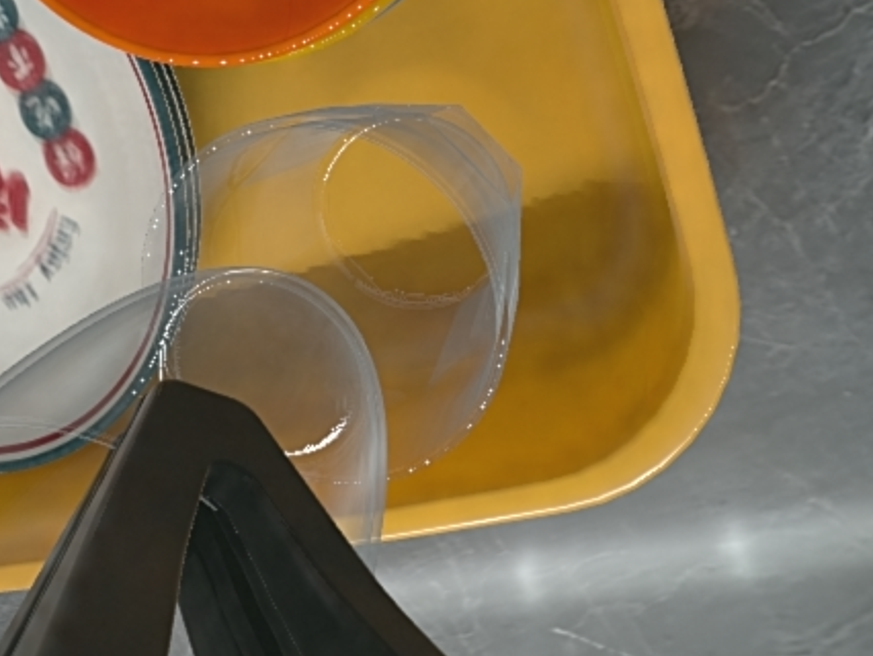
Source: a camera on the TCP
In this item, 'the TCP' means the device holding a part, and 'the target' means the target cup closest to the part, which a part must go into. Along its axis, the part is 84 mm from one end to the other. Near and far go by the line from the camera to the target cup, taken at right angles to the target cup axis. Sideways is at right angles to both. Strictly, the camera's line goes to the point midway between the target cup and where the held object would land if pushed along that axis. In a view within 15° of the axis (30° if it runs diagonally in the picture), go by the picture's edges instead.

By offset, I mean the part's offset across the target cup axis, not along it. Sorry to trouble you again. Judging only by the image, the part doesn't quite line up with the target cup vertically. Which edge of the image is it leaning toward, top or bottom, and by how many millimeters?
Bottom, 2.1 mm
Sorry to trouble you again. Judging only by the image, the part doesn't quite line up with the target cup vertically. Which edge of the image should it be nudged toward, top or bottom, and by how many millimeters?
Top, 2.1 mm
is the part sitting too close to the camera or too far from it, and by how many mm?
too far from the camera, 11.8 mm
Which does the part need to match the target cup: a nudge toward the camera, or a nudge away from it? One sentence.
It needs a nudge toward the camera.
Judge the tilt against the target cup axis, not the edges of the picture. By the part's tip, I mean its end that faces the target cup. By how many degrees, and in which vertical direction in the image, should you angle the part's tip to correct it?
6° down
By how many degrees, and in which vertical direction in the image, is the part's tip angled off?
6° up
